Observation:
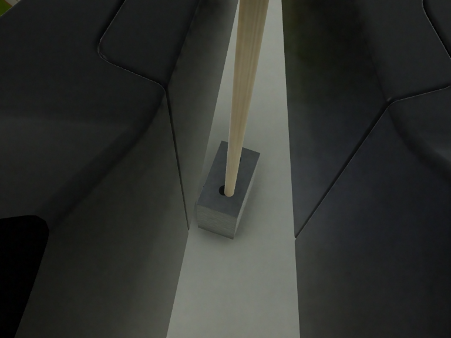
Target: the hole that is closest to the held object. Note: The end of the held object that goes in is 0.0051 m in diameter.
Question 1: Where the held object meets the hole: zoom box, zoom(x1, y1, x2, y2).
zoom(190, 140, 290, 240)
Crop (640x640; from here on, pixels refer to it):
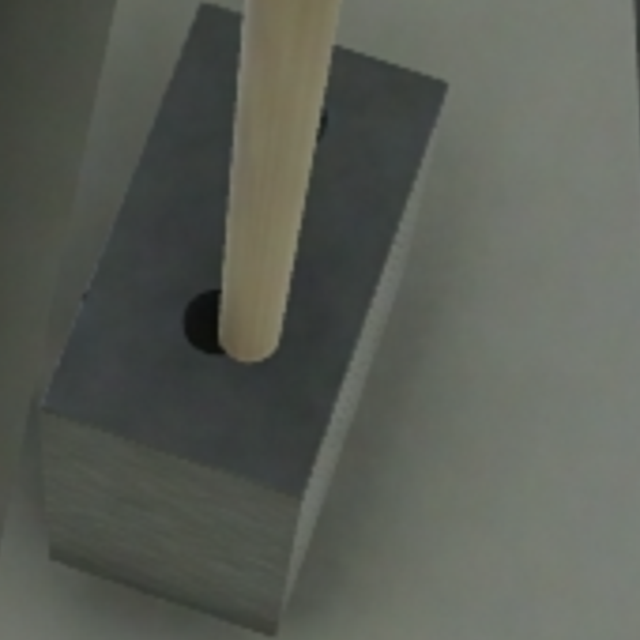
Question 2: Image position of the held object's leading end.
[248, 334]
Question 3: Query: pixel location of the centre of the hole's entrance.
[217, 322]
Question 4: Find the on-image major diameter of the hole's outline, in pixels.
70 px
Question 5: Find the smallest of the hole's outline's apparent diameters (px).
65 px
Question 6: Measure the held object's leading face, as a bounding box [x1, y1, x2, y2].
[218, 304, 279, 364]
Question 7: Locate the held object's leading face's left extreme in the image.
[218, 331]
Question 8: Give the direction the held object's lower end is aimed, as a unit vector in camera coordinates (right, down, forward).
[-0.03, 0.30, 0.95]
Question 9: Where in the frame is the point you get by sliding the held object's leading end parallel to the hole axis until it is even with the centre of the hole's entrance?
[244, 372]
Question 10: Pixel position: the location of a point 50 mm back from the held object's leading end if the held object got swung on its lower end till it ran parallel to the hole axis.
[280, 70]
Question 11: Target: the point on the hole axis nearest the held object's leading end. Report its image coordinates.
[220, 283]
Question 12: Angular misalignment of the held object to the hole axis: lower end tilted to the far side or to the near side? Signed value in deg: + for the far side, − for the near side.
6
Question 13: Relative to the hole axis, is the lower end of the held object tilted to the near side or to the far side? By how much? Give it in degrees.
far side, 6°
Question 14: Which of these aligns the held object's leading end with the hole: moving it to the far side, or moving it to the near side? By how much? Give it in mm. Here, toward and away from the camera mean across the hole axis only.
far side, 4.2 mm
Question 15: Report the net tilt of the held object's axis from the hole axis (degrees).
6°
